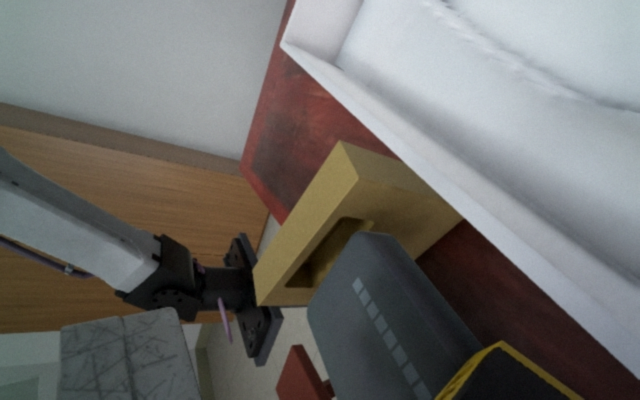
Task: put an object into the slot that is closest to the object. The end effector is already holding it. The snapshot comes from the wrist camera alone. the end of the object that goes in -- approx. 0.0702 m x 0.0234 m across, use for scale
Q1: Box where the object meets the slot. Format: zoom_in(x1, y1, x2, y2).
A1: zoom_in(120, 60, 460, 400)
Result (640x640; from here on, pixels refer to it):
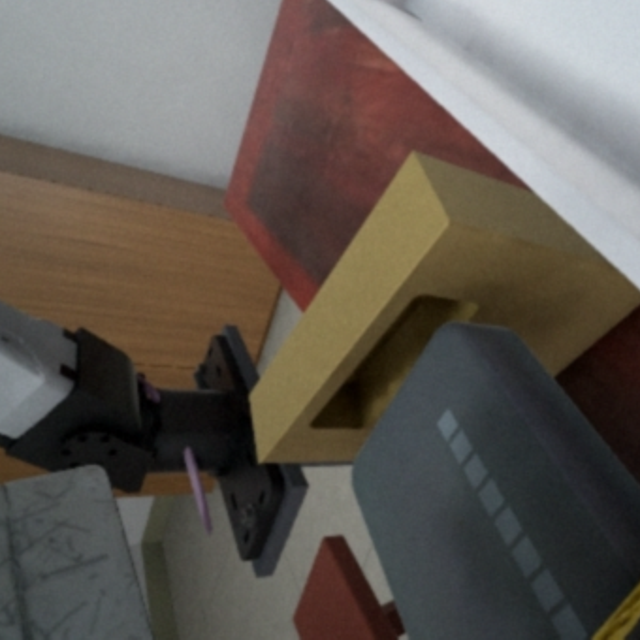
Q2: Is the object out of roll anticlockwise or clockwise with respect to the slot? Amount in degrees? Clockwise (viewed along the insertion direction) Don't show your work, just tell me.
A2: Anticlockwise, 0.8 deg
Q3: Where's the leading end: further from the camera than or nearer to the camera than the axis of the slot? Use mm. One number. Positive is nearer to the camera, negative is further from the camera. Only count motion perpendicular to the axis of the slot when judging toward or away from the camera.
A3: -2.8
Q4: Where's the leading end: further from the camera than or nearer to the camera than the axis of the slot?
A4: Further
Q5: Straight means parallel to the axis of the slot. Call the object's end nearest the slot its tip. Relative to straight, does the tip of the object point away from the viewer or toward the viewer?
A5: away
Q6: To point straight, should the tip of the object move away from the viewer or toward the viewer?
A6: toward
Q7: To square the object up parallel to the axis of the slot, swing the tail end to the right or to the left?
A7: Left
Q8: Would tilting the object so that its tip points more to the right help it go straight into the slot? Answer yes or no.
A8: yes
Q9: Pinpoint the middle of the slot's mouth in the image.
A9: (387, 371)
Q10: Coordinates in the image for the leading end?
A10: (420, 397)
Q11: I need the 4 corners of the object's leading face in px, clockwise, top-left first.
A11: (439, 317), (498, 325), (404, 460), (348, 463)
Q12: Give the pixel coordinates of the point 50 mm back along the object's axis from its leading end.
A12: (507, 556)
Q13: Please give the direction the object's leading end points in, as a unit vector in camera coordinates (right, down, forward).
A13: [-0.36, -0.59, 0.72]
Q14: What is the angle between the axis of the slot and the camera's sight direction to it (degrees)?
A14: 60.7 deg
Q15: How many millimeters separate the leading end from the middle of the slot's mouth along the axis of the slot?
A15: 10.8 mm
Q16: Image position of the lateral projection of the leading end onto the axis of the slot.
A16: (397, 401)
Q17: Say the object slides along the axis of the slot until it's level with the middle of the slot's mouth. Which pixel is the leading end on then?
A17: (409, 368)
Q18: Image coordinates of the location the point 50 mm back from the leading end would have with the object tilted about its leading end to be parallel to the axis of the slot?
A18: (484, 573)
